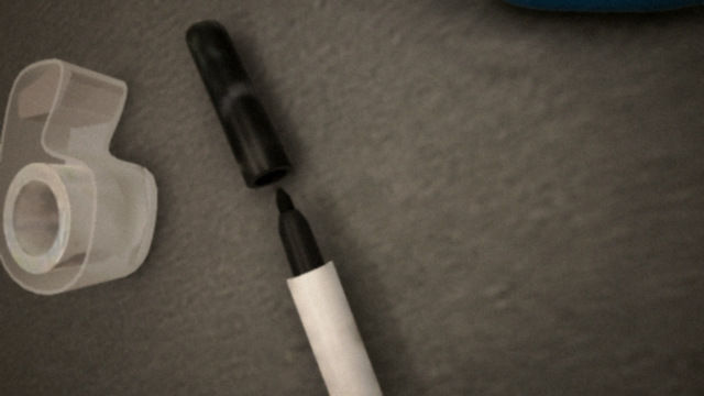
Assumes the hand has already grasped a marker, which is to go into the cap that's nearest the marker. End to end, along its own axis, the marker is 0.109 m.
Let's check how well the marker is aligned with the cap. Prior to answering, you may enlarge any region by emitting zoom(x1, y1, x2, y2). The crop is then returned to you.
zoom(170, 100, 370, 300)
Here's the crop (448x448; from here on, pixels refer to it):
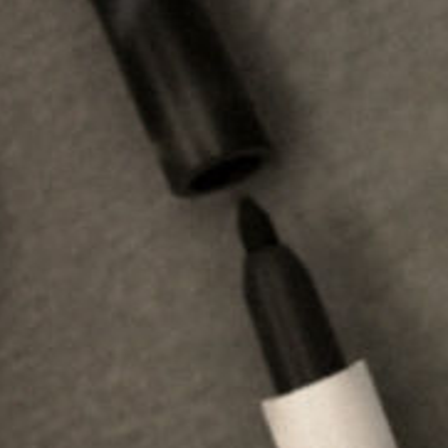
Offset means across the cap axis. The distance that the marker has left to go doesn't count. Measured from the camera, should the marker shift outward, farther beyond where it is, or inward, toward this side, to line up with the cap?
Outward
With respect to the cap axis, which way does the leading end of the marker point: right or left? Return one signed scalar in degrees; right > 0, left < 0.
3.6
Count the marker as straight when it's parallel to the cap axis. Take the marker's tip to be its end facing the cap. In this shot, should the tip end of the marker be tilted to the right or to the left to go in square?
It should be tilted to the left.
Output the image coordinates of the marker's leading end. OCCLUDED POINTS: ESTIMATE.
[244, 198]
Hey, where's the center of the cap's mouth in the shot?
[226, 173]
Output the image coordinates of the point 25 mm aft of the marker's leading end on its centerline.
[322, 398]
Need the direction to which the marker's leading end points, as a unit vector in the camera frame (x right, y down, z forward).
[-0.38, -0.91, 0.13]
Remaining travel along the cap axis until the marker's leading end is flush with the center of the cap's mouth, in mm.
6 mm
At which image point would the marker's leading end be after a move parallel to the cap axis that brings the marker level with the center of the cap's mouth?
[222, 152]
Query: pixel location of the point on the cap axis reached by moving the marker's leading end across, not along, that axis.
[246, 215]
